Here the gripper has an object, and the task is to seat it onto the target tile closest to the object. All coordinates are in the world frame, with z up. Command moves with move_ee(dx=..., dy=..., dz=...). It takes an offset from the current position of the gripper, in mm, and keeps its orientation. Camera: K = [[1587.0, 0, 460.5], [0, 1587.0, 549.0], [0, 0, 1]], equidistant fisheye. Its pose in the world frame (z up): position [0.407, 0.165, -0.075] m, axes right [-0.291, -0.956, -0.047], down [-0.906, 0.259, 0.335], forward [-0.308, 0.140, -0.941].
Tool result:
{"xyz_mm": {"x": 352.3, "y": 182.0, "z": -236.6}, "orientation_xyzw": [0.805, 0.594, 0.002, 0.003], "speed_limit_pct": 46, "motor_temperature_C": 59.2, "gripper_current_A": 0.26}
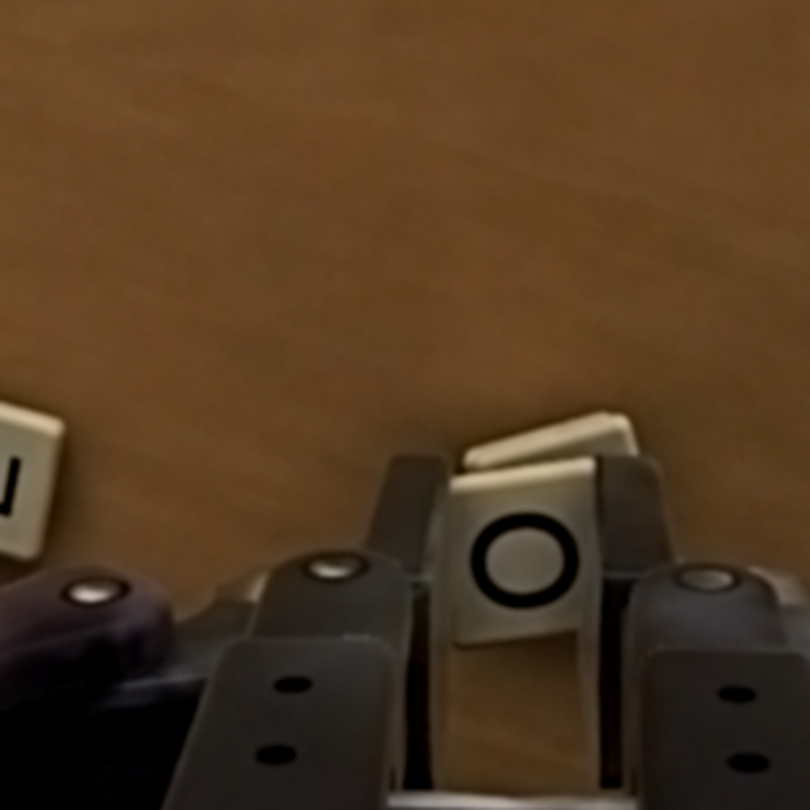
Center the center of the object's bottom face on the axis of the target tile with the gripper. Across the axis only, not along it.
move_ee(dx=-1.7, dy=-5.1, dz=0.0)
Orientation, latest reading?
[0.805, 0.594, 0.002, 0.003]
